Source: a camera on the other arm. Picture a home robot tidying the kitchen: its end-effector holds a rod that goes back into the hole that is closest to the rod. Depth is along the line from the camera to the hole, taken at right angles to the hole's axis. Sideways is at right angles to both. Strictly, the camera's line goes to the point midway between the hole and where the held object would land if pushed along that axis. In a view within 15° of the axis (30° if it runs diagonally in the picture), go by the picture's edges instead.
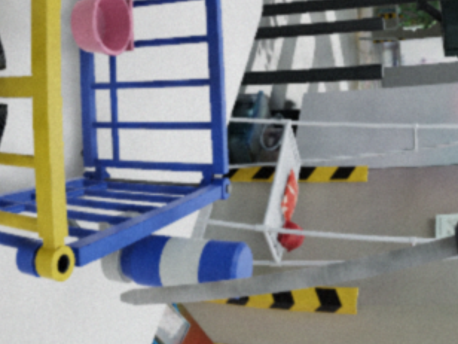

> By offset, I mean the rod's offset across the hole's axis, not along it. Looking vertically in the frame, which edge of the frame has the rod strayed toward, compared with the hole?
The bottom edge

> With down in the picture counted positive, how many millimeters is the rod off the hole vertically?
8 mm

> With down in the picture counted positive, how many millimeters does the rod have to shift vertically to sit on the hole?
-8 mm

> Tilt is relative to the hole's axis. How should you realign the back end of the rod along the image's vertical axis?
Tilt it down
